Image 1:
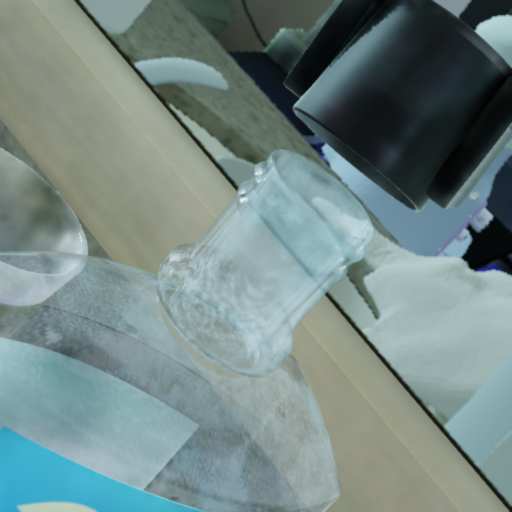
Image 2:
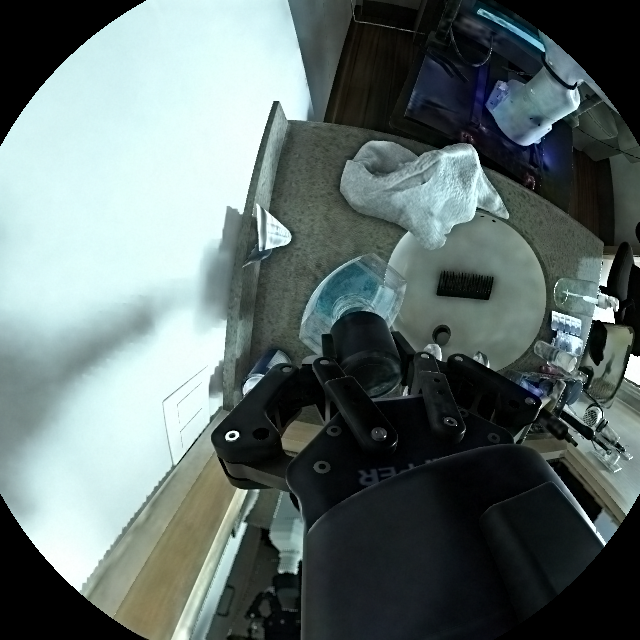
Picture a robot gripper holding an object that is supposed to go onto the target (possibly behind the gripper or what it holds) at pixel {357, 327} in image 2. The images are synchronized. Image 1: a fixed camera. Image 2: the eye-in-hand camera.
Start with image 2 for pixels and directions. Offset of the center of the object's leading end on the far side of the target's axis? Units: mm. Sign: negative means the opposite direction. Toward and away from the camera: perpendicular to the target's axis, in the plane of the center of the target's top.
+3.1
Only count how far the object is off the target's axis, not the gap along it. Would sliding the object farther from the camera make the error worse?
Yes
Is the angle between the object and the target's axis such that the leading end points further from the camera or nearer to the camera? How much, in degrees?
21 degrees nearer
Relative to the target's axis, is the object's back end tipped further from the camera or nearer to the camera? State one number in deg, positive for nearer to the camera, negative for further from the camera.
-21
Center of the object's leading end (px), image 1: (354, 161)
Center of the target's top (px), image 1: (324, 194)
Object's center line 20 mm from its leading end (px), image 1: (404, 101)
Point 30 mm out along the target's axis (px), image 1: (398, 109)
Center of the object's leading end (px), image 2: (359, 335)
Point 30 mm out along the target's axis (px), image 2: (361, 339)
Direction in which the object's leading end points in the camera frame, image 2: [-0.03, -0.54, 0.84]
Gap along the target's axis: 11.2 mm
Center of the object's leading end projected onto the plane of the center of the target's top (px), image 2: (358, 331)
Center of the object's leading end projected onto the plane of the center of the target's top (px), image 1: (328, 192)
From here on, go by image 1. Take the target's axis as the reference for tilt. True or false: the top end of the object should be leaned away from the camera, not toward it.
False
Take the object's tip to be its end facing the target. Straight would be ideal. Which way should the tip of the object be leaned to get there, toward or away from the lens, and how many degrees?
Away from the lens, 21°
